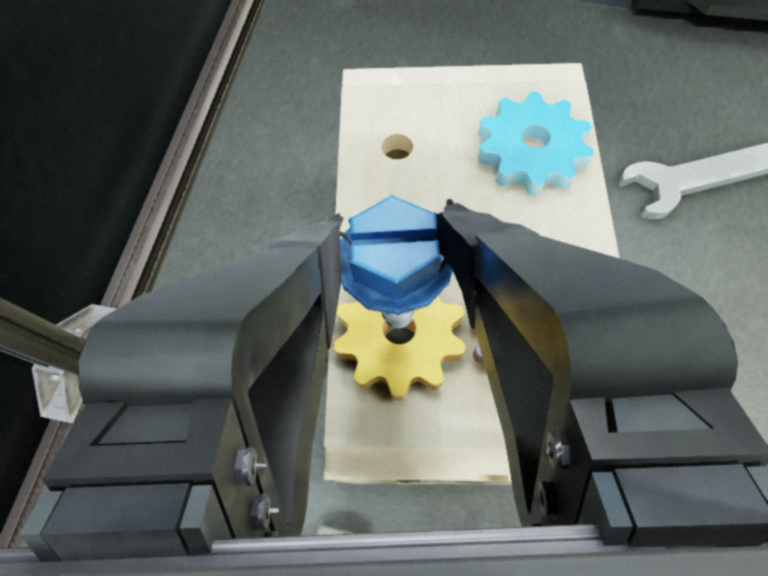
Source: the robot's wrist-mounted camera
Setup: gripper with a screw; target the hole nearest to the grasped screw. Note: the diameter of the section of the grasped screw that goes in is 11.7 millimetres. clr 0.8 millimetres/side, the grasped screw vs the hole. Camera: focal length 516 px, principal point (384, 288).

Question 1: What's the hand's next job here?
Shift the screw 2 mm further from the camera. Then guide it straight in.
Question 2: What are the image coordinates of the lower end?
(398, 315)
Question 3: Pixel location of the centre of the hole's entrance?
(399, 328)
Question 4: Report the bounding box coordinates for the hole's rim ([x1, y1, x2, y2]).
[382, 312, 415, 344]
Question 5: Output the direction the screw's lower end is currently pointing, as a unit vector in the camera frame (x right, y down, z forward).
[0.04, 0.40, 0.92]
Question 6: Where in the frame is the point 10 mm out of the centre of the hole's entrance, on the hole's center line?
(399, 319)
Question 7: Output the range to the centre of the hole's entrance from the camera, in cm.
20.8 cm
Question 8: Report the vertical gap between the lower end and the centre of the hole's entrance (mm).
20 mm
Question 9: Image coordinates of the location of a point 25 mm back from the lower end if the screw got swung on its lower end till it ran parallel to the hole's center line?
(397, 288)
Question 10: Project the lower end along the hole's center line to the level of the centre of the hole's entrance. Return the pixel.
(399, 332)
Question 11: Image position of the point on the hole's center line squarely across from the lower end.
(398, 310)
